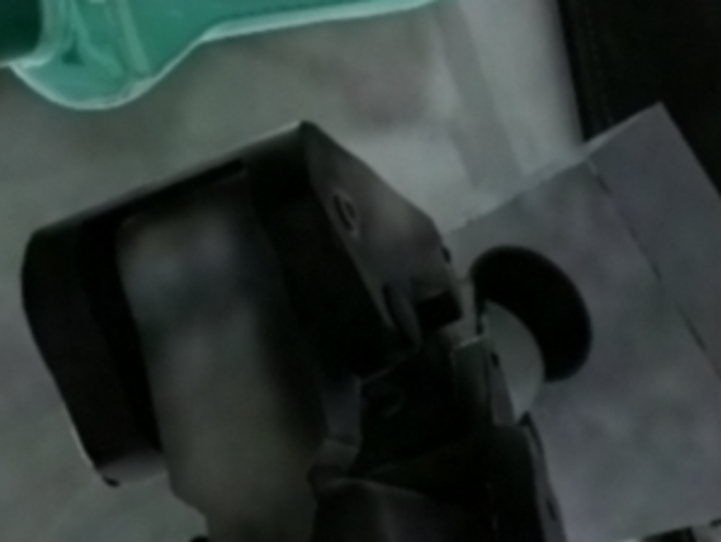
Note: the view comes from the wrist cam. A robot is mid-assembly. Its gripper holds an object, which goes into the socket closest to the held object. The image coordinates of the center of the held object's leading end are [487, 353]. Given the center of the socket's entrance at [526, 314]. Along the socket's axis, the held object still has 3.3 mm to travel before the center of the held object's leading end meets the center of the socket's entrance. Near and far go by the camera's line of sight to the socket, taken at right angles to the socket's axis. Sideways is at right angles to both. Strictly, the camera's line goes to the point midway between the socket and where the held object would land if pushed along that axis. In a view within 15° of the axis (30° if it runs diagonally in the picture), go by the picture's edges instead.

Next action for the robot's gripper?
Swing the object's tail end 6 degrees up in the image and 2 degrees away from the camera, pivoting on its leading end. Shift the object 10.5 mm towards the camera. Then guide it straight in.

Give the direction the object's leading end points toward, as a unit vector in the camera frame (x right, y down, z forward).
[0.46, -0.29, 0.84]

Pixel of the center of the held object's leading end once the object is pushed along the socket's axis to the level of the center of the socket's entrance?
[496, 344]

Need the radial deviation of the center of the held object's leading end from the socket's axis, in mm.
10.5
